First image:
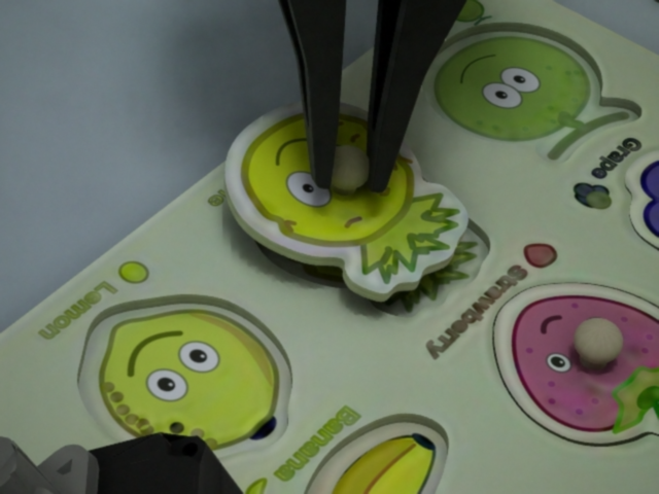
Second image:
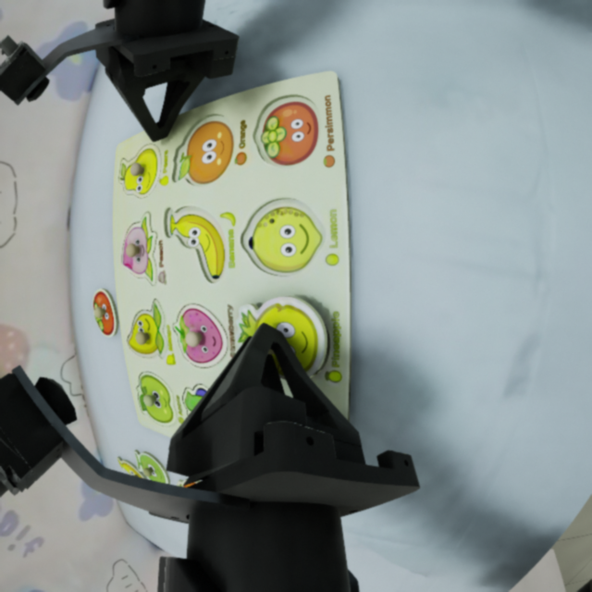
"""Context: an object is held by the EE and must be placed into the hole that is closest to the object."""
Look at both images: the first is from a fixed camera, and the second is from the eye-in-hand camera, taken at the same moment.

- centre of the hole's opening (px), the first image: (367, 227)
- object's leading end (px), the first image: (344, 199)
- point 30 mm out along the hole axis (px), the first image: (375, 146)
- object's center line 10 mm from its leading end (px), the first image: (349, 176)
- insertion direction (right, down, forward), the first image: [-0.04, 0.67, 0.74]
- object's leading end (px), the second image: (278, 338)
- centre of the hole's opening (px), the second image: (281, 342)
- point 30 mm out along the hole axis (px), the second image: (261, 356)
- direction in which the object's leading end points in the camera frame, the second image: [0.49, -0.10, 0.87]
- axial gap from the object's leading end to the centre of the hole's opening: 12.7 mm
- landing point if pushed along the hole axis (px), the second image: (286, 333)
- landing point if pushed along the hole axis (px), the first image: (341, 233)

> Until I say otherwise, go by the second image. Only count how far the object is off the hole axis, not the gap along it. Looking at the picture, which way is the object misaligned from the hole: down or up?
Up

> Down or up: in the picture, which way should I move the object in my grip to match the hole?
down

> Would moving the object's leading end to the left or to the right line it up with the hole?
left

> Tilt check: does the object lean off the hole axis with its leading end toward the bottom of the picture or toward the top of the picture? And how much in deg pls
2° down

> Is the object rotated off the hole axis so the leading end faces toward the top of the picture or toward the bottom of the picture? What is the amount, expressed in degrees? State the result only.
2° down

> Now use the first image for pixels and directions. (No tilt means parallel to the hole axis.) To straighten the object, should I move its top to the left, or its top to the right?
Top to the left
